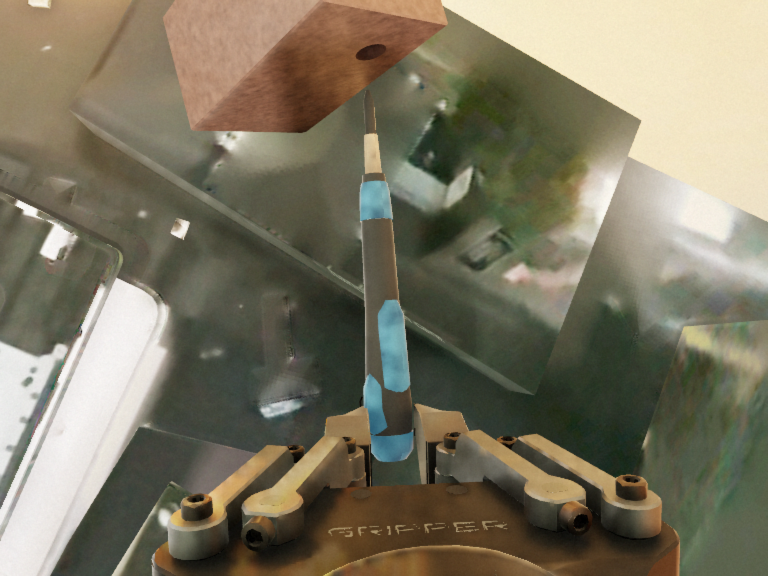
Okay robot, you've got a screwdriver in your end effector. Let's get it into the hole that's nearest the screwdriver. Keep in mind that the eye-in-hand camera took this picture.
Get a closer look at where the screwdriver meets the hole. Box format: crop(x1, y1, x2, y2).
crop(290, 10, 500, 220)
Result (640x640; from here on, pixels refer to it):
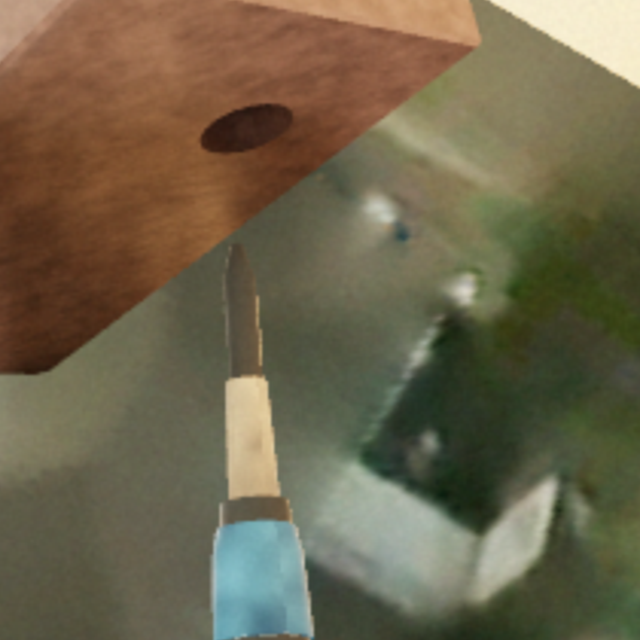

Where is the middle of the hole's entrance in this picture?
(246, 129)

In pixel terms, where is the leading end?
(237, 245)

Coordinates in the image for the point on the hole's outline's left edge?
(199, 143)

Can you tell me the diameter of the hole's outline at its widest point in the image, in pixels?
98

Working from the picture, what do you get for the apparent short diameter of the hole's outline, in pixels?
42

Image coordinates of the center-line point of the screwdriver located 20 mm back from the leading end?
(248, 416)

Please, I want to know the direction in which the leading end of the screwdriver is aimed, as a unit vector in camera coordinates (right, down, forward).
[-0.07, -1.00, 0.05]

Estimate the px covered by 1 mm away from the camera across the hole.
3.6

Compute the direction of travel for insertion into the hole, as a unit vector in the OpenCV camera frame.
[-0.26, -0.96, 0.08]

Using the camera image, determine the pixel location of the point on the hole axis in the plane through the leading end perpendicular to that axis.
(282, 256)

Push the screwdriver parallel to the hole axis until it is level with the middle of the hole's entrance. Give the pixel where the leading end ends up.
(200, 114)

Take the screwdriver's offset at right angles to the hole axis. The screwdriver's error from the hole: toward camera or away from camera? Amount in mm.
Toward camera, 7.3 mm.

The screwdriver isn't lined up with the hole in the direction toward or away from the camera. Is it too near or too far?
Too near

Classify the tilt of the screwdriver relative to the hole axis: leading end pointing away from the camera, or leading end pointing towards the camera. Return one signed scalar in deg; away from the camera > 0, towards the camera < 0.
-1

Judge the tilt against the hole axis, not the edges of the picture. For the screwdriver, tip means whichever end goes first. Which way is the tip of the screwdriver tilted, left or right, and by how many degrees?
Right, 12 degrees

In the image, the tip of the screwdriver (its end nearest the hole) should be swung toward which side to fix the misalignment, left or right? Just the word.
left
